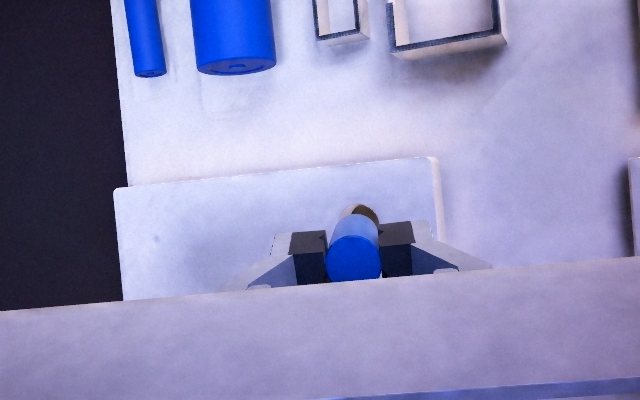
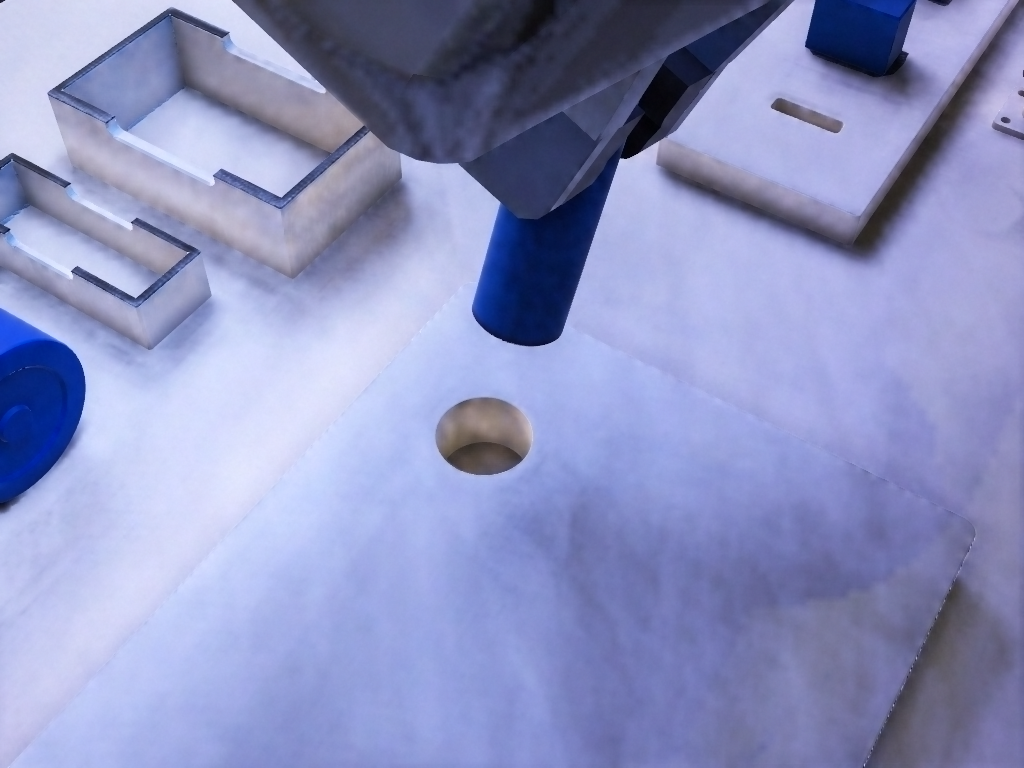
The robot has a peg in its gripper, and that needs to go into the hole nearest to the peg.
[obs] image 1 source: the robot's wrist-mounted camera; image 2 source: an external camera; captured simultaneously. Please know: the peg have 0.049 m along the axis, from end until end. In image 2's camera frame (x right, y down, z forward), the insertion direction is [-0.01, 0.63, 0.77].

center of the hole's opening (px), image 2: [484, 435]
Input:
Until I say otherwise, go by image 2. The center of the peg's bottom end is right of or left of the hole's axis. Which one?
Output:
right
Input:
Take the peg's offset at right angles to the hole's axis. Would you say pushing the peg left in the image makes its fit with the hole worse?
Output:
No
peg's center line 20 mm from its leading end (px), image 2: [547, 217]
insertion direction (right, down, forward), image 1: [0.39, -0.05, 0.92]
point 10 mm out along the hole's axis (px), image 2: [483, 400]
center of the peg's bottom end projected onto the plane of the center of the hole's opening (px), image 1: [377, 229]
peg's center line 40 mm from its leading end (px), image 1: [353, 257]
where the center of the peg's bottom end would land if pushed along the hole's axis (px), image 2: [514, 410]
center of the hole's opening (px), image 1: [358, 226]
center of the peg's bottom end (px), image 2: [516, 319]
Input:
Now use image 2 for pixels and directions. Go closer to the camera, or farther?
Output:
Closer.
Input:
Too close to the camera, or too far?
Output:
Too far.
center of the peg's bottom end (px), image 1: [355, 236]
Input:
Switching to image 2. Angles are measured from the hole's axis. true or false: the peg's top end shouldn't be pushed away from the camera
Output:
true
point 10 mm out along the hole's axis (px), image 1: [349, 228]
